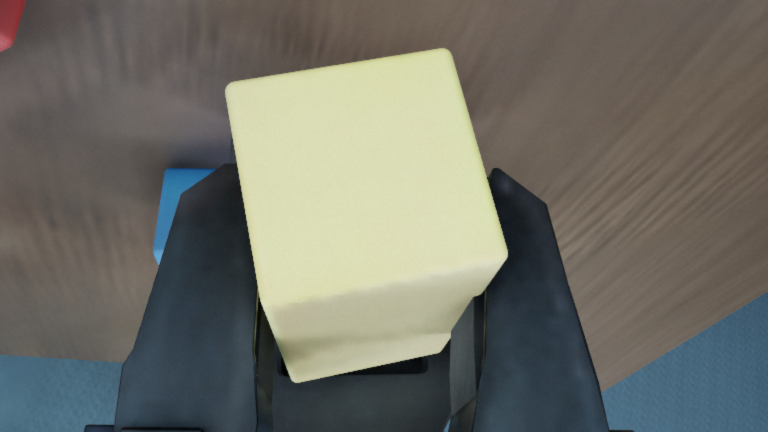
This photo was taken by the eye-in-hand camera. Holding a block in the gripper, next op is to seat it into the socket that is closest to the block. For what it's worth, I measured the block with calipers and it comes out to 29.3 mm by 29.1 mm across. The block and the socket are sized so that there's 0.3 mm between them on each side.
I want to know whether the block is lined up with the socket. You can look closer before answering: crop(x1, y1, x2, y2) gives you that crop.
crop(250, 72, 610, 432)
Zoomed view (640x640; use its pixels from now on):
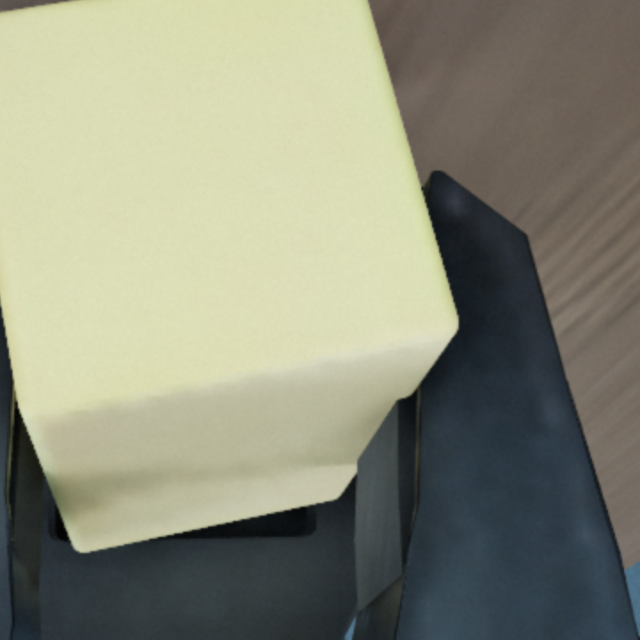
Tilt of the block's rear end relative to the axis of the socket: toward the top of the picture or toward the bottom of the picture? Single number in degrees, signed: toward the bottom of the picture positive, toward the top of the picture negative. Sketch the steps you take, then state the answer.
Leading end at (182,395)
50 mm back along its center line: (195,230)
If it were straight, that would be at (191,324)
The difference has a component of 95.6 px toward the top of the picture
At about 13.24 px/mm, that's 95.6 / 13.24 = 7.2 mm
Its rear end leans asin(7.2 / 50) = 8° that way, so its leading end points toward the bottom of the picture
Final answer: -8
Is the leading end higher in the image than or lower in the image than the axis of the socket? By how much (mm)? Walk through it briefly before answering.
Leading end at (182,395), socket at (181,403)
Gap along the axis ≈ 5.3 mm
Pushed straight in, it lands at (182,400)
Its miss has a component of 3.3 px toward the top of the picture
Scale that way ≈ 8.86 px/mm
Offset = 3.3 / 8.86 = 0.4 mm
Final answer: 0.4 mm higher
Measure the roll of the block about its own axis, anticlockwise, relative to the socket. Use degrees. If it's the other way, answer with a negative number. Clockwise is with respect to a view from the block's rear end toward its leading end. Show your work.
Across its leading end, its midline runs from (50,422) to (312,369)
Matched to the socket, that would run from (48,397) to (315,393)
So it's rolled about 11° anticlockwise
Final answer: 11
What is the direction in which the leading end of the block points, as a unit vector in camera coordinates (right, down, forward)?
[-0.06, 0.34, 0.94]
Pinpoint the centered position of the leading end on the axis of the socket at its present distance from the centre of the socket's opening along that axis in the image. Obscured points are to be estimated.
(181,399)
